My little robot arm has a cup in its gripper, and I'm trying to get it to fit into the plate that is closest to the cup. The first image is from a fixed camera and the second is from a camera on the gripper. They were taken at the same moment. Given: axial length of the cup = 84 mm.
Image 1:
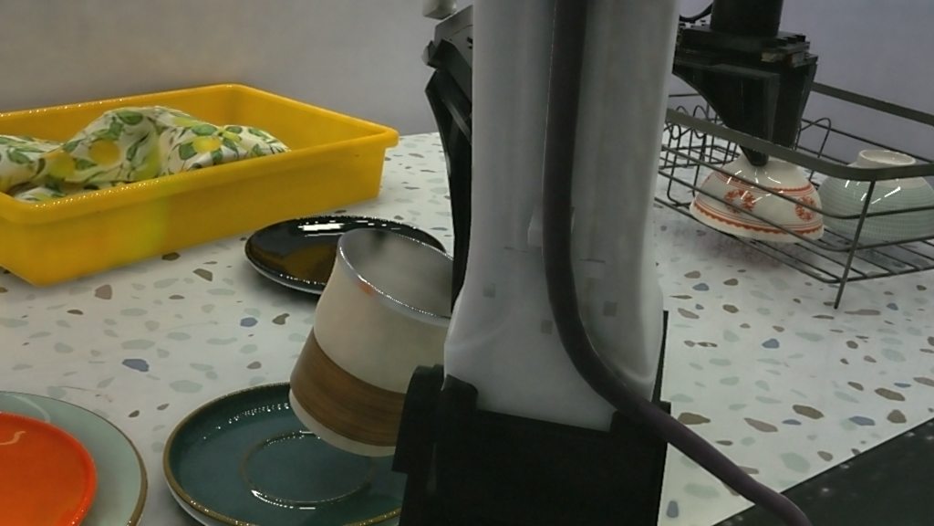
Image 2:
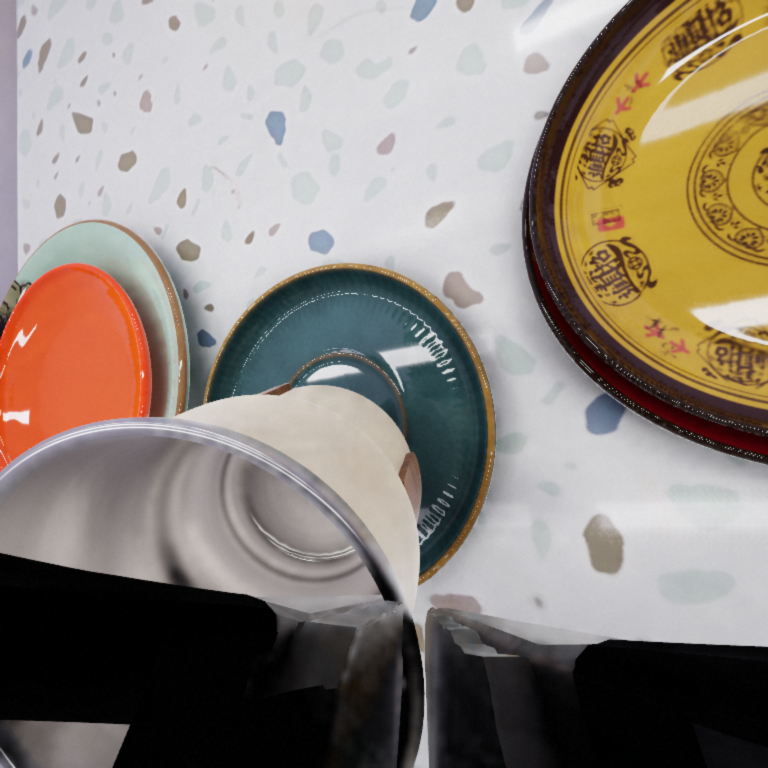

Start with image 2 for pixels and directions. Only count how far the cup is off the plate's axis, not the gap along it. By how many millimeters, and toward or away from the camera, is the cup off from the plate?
12.4 mm toward the camera.
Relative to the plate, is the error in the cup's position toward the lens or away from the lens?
Toward the lens
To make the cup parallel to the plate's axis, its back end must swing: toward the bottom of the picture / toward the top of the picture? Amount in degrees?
Up, 14.2°
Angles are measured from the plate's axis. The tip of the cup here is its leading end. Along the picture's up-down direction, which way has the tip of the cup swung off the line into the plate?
Upward
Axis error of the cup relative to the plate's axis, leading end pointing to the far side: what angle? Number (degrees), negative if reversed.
13.9
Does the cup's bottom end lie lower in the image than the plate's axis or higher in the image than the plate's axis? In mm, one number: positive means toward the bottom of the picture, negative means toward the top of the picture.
17.0
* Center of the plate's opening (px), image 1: (309, 447)
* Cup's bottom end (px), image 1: (350, 415)
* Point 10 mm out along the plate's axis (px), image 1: (309, 429)
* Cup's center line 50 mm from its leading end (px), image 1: (389, 331)
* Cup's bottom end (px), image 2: (323, 474)
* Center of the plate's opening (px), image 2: (322, 429)
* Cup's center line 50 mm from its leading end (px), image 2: (261, 551)
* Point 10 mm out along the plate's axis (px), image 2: (308, 430)
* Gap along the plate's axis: 22.4 mm
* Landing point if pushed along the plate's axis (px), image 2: (354, 466)
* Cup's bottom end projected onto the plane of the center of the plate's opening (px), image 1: (349, 454)
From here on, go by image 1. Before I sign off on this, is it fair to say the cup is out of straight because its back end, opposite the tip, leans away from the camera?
No
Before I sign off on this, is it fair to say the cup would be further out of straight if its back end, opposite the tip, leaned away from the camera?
No
